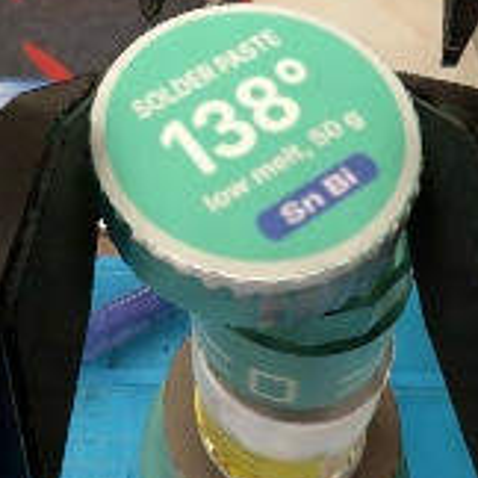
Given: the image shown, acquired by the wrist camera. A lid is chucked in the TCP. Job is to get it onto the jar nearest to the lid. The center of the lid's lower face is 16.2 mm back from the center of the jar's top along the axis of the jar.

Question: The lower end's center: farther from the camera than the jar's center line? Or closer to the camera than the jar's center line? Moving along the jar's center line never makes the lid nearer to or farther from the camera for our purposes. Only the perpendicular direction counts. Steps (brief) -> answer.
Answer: Lower end at (247, 176), jar at (301, 209)
Gap along the axis ≈ 16.2 mm
Pushed straight on, it lands at (243, 243)
Its miss has a component of 42.8 px closer to the camera
Scale that way ≈ 6.12 px/mm
Offset = 42.8 / 6.12 = 7.0 mm
=> closer

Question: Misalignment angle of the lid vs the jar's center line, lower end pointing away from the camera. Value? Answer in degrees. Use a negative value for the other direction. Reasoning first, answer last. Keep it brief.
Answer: Lower end at (247, 176)
10 mm back along its center line: (250, 131)
If it were straight, that would be at (250, 125)
The difference has a component of 5.5 px closer to the camera
At about 6.77 px/mm, that's 5.5 / 6.77 = 0.8 mm
Its upper end leans asin(0.8 / 10) = 5° that way, so its lower end points farther from the camera
=> +5

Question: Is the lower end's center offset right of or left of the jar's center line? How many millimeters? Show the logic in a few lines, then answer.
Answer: Lower end at (247, 176), jar at (301, 209)
Gap along the axis ≈ 16.2 mm
Pushed straight on, it lands at (243, 243)
Its miss has a component of 54.8 px left
Scale that way ≈ 7.17 px/mm
Offset = 54.8 / 7.17 = 7.6 mm
=> 7.6 mm left

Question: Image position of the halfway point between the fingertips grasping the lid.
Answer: (242, 86)
